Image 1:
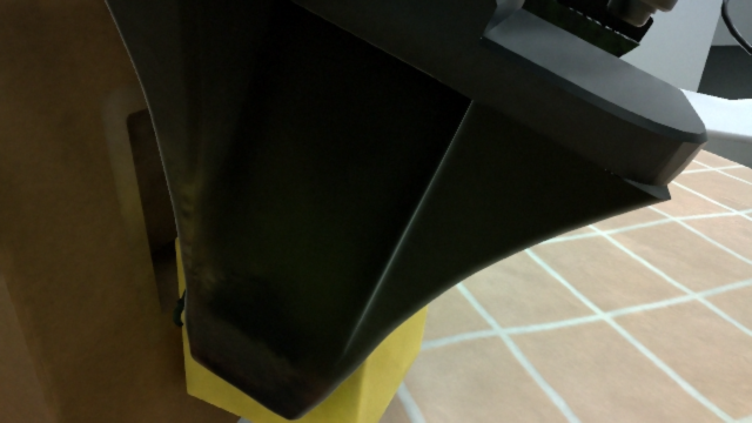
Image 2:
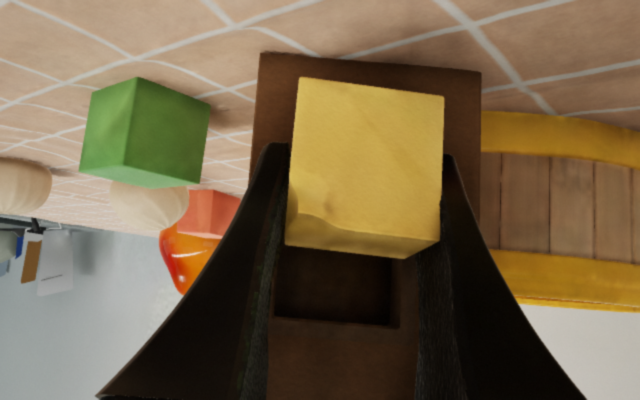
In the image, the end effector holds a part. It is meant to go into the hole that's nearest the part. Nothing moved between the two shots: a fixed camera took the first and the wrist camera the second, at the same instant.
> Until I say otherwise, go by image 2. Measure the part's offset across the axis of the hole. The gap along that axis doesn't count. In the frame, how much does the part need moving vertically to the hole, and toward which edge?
19 mm, toward the bottom edge
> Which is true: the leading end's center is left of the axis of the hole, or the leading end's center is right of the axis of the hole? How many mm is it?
3 mm right
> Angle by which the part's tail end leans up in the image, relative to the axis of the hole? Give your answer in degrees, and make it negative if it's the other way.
4
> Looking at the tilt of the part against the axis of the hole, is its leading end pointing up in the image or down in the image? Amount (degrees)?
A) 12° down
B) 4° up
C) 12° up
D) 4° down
D
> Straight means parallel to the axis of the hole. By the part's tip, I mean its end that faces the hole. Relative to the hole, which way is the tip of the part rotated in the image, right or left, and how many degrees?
Left, 2 degrees
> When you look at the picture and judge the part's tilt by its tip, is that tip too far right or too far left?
The tip is too far left.
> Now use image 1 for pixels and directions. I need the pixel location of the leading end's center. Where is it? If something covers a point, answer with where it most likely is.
(239, 277)
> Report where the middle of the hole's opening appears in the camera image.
(215, 185)
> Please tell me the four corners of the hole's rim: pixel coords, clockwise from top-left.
(125, 116), (262, 68), (272, 229), (162, 319)
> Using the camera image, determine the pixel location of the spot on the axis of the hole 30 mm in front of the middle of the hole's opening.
(359, 217)
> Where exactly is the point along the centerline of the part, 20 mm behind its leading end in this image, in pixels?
(326, 309)
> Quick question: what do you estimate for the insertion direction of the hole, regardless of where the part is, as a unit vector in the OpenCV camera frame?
[-0.93, -0.20, 0.32]
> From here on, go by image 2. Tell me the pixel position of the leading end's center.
(349, 193)
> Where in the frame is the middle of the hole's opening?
(339, 259)
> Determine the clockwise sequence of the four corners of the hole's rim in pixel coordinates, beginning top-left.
(281, 191), (404, 199), (399, 329), (270, 321)
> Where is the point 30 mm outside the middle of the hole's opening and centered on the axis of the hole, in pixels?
(349, 251)
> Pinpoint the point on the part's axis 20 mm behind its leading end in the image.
(360, 173)
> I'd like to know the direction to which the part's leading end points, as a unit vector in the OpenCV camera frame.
[-0.08, 0.23, 0.97]
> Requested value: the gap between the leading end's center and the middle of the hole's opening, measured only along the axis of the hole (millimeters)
5
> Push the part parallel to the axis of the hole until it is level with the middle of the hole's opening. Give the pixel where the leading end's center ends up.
(347, 195)
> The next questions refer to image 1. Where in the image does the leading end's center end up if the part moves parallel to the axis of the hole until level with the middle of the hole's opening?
(220, 272)
